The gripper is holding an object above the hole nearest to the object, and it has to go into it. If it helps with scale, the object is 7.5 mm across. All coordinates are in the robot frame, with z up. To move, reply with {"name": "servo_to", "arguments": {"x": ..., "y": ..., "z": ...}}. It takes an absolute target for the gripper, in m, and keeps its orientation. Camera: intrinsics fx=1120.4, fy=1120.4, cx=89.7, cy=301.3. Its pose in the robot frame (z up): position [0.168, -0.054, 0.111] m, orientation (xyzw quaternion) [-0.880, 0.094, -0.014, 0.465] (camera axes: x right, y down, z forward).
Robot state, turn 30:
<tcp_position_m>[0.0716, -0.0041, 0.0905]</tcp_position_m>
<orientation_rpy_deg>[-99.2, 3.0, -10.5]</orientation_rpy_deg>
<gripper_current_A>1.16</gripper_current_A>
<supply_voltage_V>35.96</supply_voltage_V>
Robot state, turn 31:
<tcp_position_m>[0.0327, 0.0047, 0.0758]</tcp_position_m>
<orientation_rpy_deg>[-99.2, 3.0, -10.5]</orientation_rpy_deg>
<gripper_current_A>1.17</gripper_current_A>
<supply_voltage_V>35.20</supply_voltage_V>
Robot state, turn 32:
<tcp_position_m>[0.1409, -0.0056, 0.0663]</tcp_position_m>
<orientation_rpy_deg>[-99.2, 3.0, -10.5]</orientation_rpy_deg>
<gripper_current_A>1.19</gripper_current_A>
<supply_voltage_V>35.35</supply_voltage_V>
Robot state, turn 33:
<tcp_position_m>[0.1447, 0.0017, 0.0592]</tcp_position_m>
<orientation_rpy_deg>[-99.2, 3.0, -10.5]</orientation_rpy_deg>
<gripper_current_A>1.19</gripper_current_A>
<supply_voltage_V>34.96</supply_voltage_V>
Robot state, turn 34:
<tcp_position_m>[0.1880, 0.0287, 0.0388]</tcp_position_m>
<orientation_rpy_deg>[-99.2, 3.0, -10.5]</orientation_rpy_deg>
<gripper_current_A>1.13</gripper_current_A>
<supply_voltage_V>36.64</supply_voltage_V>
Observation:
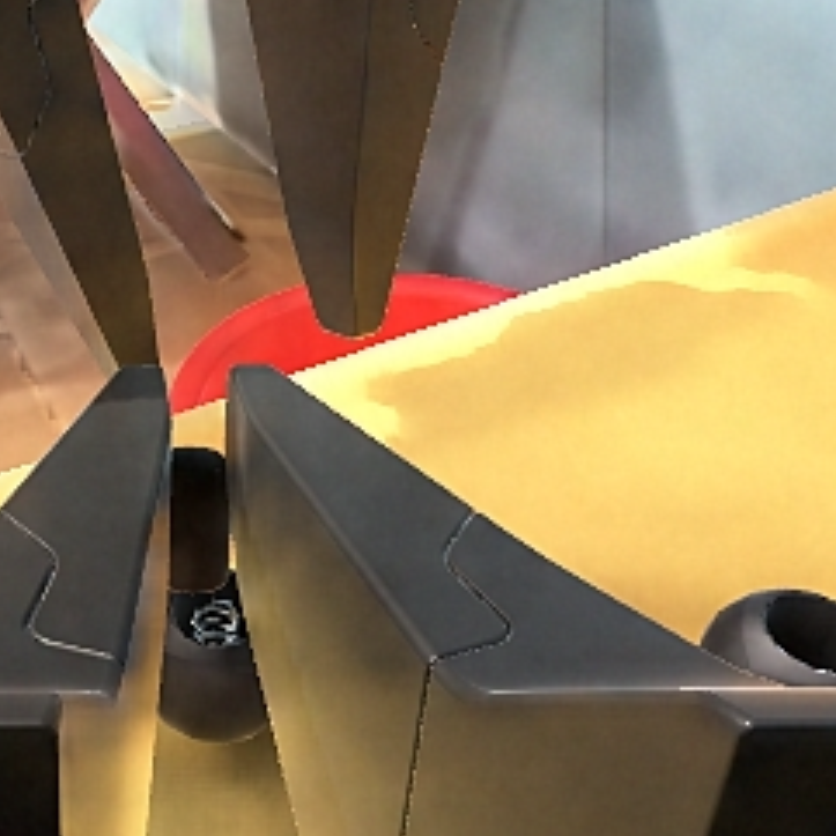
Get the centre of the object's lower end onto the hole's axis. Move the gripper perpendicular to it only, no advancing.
{"name": "servo_to", "arguments": {"x": 0.1904, "y": 0.0280, "z": 0.0388}}
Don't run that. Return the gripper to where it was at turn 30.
{"name": "servo_to", "arguments": {"x": 0.0716, "y": -0.0041, "z": 0.0905}}
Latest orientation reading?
[-99.2, 3.0, -10.5]
